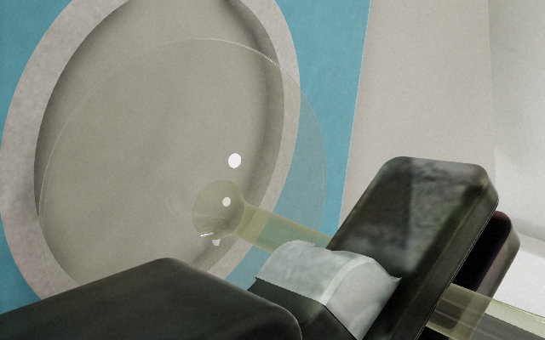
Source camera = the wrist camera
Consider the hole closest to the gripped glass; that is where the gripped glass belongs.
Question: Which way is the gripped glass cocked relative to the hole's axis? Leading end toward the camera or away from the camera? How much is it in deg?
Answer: Away, 15°
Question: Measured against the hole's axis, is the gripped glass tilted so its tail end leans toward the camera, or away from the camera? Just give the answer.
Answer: Toward
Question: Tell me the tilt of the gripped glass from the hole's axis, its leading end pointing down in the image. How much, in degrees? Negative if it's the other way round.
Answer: +1
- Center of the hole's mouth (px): (181, 149)
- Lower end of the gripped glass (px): (200, 202)
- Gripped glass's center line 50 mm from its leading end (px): (333, 258)
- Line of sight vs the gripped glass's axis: 35°
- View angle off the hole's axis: 46°
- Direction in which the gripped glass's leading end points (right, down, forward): [-0.61, -0.18, 0.77]
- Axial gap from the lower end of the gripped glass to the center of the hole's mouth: 12 mm
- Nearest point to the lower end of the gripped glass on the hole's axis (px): (213, 161)
